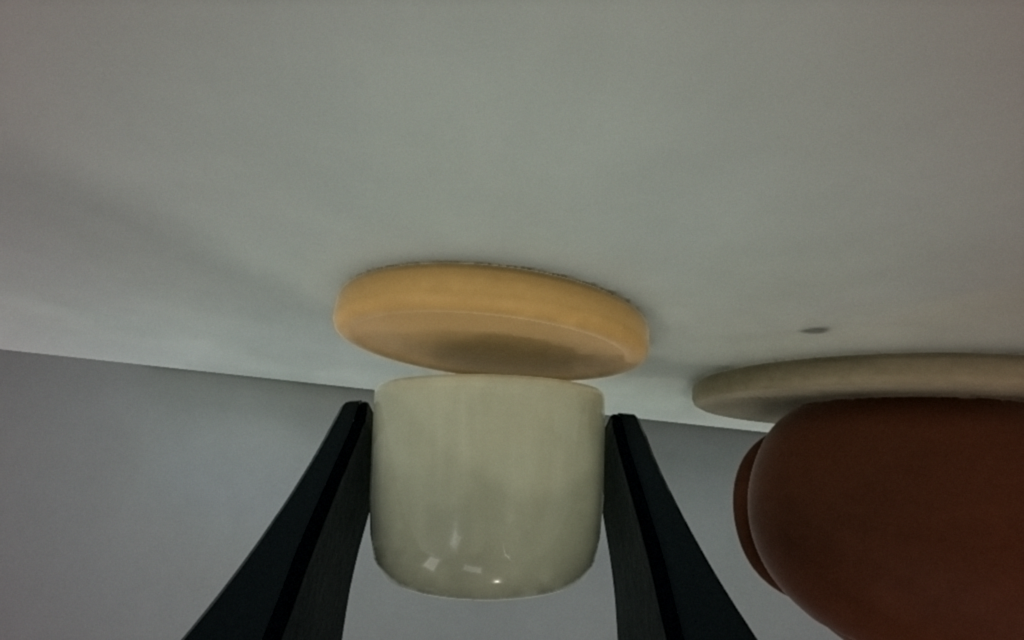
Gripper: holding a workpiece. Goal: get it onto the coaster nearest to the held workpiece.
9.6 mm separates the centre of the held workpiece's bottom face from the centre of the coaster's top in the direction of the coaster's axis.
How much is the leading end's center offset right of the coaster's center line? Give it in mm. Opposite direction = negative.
1
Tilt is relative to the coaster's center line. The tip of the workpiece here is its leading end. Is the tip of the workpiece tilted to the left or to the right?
The tip is tilted to the left.
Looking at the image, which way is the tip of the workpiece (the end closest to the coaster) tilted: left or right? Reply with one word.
left
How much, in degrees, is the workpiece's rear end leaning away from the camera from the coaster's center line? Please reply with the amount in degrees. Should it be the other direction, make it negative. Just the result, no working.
0
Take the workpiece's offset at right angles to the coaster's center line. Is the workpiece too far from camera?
Yes
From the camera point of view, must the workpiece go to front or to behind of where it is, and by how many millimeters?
To front, 5 mm
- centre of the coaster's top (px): (491, 349)
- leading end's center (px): (491, 392)
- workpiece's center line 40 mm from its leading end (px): (483, 572)
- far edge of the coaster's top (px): (489, 375)
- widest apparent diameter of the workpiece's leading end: 229 px
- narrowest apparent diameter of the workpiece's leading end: 31 px
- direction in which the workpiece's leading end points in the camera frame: [0.03, -0.96, 0.29]
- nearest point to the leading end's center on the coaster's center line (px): (486, 388)
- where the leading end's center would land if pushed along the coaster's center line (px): (495, 354)
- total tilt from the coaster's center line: 4 degrees
